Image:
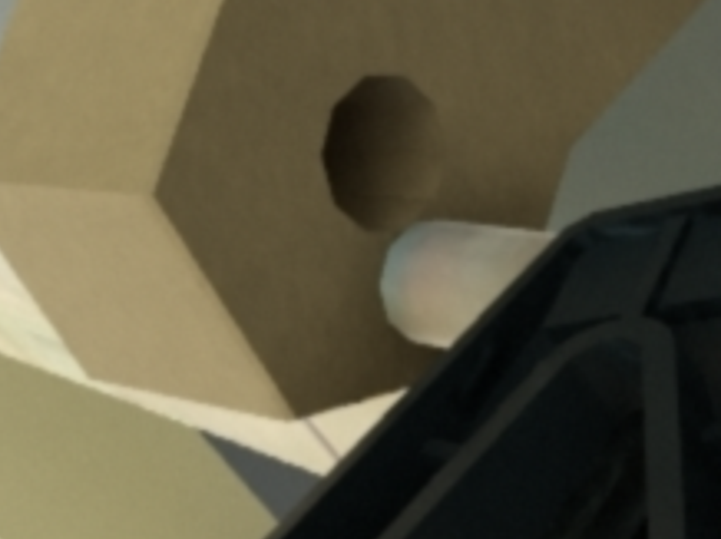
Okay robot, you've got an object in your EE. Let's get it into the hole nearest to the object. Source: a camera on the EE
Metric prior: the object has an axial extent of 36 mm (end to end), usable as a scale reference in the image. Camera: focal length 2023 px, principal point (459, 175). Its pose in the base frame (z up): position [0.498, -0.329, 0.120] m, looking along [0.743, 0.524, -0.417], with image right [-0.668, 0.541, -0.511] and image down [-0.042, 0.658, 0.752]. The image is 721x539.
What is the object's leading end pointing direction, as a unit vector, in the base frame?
[1.00, -0.01, -0.02]
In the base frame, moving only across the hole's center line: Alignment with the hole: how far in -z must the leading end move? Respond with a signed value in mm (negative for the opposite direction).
4
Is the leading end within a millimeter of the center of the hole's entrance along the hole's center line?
Yes
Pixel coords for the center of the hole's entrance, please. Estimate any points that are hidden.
(385, 153)
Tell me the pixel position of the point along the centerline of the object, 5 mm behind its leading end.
(476, 288)
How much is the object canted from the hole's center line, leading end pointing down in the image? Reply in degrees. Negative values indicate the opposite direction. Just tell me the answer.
-1.0
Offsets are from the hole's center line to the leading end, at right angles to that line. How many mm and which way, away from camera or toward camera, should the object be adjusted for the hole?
3 mm toward the camera.
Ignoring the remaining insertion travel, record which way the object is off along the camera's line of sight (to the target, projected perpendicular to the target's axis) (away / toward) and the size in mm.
Away, 3 mm
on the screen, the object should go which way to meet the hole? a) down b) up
b
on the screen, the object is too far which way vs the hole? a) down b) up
a
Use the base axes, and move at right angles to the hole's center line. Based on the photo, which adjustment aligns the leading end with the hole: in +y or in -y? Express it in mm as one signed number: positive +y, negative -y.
-7
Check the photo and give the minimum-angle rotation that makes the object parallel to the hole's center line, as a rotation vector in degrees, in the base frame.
[0, -1, 0]
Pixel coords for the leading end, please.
(420, 279)
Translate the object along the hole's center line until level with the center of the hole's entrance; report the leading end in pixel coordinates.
(414, 278)
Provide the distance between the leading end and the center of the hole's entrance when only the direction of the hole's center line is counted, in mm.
1 mm
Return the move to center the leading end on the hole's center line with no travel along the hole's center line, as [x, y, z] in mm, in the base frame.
[0.0, -6.8, -4.0]
